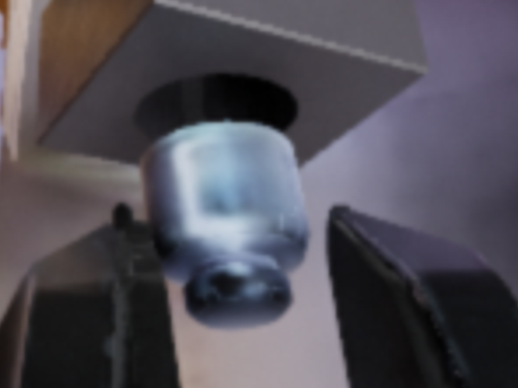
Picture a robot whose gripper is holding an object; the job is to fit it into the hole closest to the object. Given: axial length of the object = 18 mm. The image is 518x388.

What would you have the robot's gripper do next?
Swing the object's tail end 4° left and 3° to the far side, pivoting on its leading end. Move the object 1 mm to the far side. Then push it straight in.
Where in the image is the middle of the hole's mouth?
(215,115)
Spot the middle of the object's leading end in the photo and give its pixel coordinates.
(215,160)
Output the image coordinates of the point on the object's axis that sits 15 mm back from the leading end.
(235,284)
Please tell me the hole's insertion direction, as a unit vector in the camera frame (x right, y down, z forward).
[0.00, -0.83, 0.57]
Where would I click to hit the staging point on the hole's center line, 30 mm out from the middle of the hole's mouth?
(235,373)
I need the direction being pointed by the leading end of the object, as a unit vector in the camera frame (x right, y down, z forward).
[-0.06, -0.79, 0.61]
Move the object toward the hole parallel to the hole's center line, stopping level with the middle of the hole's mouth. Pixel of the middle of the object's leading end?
(212,111)
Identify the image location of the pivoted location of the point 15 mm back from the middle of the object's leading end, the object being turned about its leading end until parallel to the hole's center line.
(225,287)
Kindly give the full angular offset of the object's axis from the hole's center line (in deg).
5°
